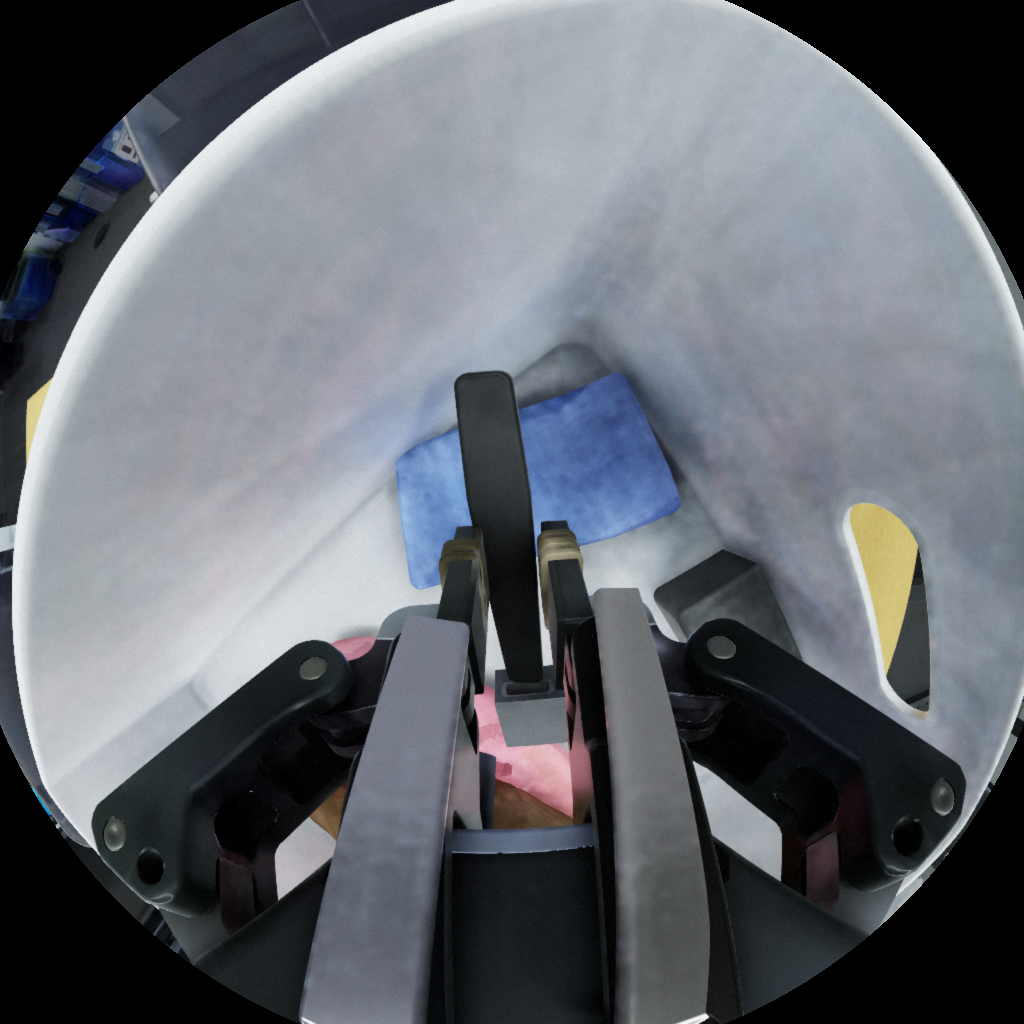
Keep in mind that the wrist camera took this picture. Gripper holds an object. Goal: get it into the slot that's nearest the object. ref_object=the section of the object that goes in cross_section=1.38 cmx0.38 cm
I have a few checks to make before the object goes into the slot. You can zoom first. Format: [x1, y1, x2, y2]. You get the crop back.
[460, 580, 590, 710]
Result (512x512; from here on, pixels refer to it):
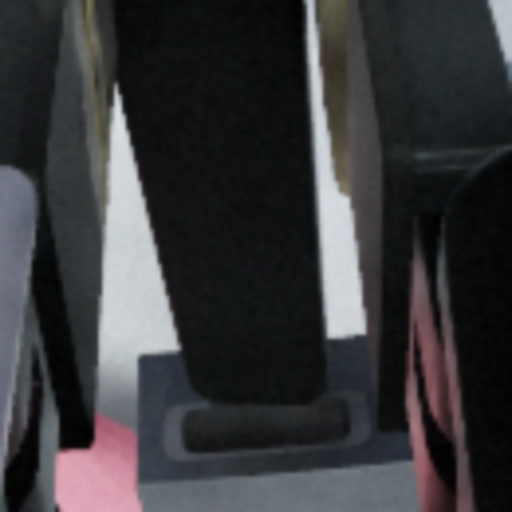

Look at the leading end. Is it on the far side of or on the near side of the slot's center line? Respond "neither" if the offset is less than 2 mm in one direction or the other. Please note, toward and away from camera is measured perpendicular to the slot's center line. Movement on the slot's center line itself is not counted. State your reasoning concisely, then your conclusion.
Leading end at (262, 393), slot at (265, 425)
Gap along the axis ≈ 1.7 mm
Pushed straight in, it lands at (264, 404)
Its miss has a component of 21.6 px to the far side
Scale that way ≈ 8.54 px/mm
Offset = 21.6 / 8.54 = 2.5 mm
Answer: Far side

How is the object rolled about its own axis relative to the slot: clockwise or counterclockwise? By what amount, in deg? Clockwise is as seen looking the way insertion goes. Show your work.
Across its leading end, its midline runs from (200, 392) to (325, 393)
Matched to the slot, that would run from (199, 398) to (325, 387)
So it's rolled about 7° clockwise
Answer: 7° clockwise

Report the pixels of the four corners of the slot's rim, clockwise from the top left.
(182, 409), (347, 395), (352, 440), (182, 454)

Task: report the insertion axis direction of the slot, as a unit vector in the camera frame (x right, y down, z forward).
[0.11, 0.88, 0.47]

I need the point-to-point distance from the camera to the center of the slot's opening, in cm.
14.2 cm

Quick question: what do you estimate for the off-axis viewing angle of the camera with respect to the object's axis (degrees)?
36

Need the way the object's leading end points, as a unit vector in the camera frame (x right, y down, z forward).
[0.11, 0.87, 0.48]

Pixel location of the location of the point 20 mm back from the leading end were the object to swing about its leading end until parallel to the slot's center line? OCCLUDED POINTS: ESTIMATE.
(241, 252)

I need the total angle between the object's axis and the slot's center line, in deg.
1
